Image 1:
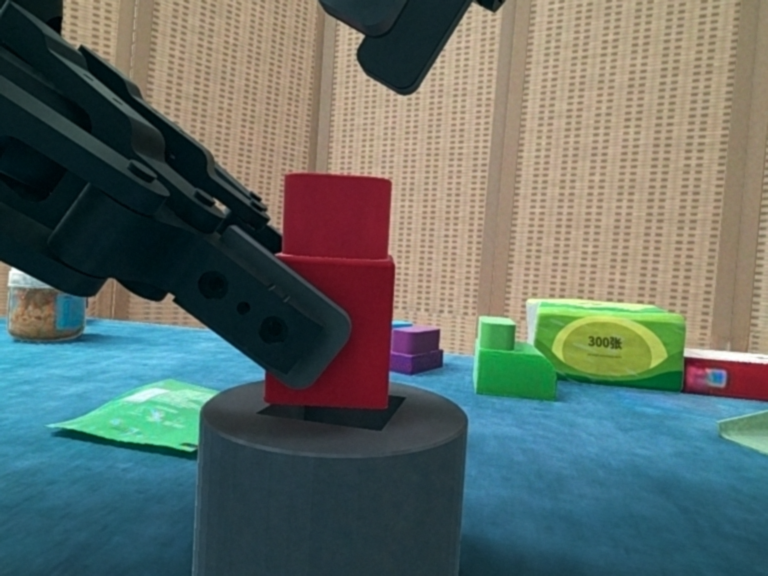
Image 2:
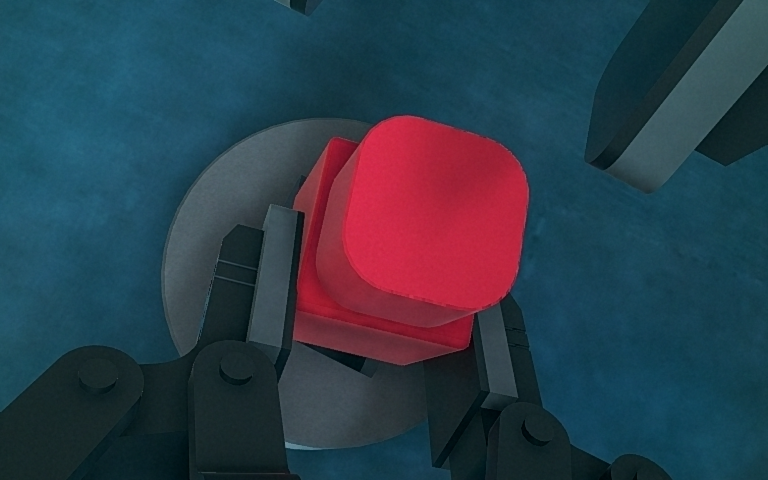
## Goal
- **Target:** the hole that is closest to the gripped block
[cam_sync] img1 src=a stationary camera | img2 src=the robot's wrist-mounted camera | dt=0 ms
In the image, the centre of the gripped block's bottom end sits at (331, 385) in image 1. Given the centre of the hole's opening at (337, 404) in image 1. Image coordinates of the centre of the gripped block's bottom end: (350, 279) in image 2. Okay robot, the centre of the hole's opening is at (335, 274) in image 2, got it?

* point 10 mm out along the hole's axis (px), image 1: (339, 370)
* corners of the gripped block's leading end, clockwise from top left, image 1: (287, 366), (386, 371), (387, 409), (263, 403)
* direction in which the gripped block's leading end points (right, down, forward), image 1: [-0.05, 0.99, 0.13]
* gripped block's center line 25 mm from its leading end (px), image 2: (381, 255)
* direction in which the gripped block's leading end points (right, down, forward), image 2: [-0.27, 0.22, 0.94]
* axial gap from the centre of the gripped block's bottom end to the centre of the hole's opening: 6 mm
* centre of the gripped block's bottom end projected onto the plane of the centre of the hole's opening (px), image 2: (347, 284)
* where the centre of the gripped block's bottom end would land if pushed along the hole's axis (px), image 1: (330, 407)
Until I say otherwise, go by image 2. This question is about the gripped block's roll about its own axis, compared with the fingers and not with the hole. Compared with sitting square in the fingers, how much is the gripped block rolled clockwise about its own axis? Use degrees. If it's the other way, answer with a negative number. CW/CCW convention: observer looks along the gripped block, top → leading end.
+0.9
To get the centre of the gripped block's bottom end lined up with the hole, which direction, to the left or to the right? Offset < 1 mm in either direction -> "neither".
left
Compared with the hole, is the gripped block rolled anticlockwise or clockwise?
anticlockwise
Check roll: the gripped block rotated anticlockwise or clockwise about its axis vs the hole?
anticlockwise
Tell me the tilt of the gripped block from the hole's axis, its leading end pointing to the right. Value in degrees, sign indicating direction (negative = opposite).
-5.3
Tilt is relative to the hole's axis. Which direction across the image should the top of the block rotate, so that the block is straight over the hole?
Left
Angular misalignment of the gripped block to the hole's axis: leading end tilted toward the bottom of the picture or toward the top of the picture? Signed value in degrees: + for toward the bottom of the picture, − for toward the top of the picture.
-1.4
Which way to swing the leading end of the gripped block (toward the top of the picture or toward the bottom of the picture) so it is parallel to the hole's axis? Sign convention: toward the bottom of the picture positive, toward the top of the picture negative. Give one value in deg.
+1.4
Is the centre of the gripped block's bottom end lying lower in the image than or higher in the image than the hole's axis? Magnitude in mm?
lower, 2 mm
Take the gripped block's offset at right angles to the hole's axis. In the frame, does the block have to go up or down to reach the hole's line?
It has to go up in the frame.
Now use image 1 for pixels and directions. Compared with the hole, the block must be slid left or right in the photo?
Right
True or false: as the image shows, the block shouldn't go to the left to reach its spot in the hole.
True
